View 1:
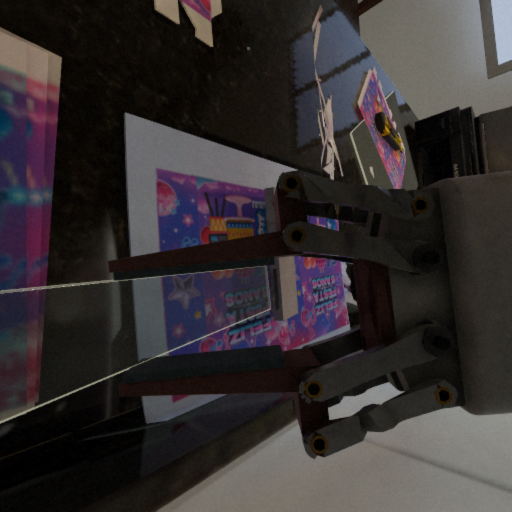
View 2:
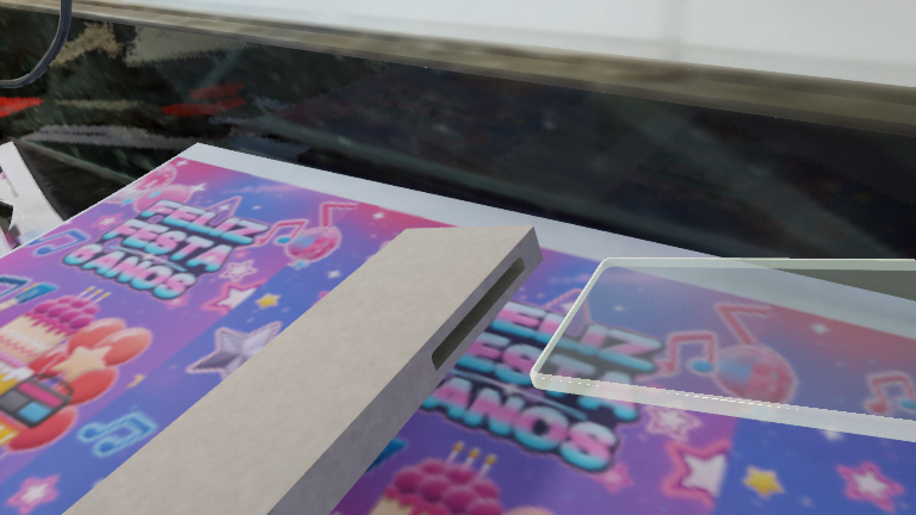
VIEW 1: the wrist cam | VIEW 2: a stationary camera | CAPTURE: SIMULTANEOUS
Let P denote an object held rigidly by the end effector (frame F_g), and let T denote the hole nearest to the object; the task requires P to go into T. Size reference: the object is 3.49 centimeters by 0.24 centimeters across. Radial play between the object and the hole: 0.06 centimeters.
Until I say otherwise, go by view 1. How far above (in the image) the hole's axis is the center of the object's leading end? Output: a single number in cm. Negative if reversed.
0.37
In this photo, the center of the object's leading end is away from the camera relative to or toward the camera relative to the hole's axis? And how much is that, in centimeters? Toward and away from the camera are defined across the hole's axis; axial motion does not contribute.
Toward, 0.35 cm
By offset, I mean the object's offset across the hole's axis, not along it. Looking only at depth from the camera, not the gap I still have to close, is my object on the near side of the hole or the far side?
It's on the near side.
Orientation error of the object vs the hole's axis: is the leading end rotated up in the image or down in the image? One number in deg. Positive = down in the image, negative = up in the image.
-1
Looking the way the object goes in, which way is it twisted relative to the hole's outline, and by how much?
Counterclockwise, 2°
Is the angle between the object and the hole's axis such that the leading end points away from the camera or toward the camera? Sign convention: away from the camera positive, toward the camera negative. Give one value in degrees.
-1
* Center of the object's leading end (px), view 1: (267, 286)
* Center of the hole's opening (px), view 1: (276, 289)
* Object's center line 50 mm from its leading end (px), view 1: (234, 295)
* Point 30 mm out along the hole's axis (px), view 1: (260, 293)
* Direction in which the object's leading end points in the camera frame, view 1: [0.46, -0.02, 0.89]
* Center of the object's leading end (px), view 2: (569, 314)
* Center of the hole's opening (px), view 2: (482, 307)
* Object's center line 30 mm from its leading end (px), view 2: (756, 326)
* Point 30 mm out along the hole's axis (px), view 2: (625, 316)
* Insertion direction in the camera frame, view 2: [-0.80, 0.00, 0.60]
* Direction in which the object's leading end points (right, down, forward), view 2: [-0.81, -0.01, 0.59]
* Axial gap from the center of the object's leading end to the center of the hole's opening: 2.19 cm
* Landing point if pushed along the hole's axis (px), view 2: (467, 308)
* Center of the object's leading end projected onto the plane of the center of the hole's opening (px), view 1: (278, 284)
